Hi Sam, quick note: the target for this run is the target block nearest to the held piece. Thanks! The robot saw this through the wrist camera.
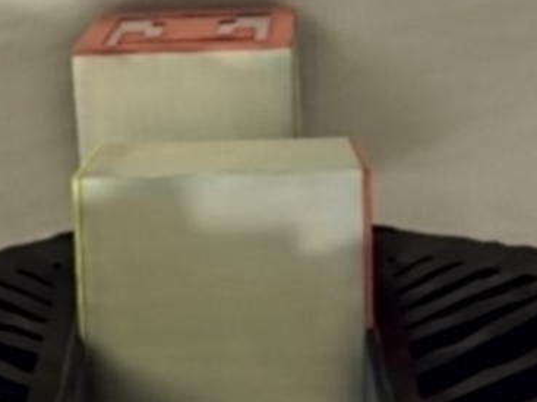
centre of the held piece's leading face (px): (230, 262)
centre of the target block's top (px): (187, 157)
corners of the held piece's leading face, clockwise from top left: (97, 144), (354, 137), (359, 376), (108, 384)
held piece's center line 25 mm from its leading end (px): (226, 305)
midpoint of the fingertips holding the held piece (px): (227, 229)
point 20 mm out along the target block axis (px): (174, 197)
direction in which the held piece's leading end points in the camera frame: [-0.03, -0.16, 0.99]
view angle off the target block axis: 14.9°
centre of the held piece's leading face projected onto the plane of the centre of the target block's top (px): (243, 196)

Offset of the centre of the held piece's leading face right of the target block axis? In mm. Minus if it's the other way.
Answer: 8.5

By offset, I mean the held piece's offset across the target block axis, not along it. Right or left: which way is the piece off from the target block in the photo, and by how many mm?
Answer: Right, 8.5 mm

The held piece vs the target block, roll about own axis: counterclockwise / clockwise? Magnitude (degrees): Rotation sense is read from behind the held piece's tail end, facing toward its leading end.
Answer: clockwise, 1.1°

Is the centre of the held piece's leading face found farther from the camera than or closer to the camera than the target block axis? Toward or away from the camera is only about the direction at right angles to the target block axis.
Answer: farther

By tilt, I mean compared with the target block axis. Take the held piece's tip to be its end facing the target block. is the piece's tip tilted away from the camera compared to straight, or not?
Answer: yes

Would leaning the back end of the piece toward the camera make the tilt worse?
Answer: Yes
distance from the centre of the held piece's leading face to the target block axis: 9.1 mm
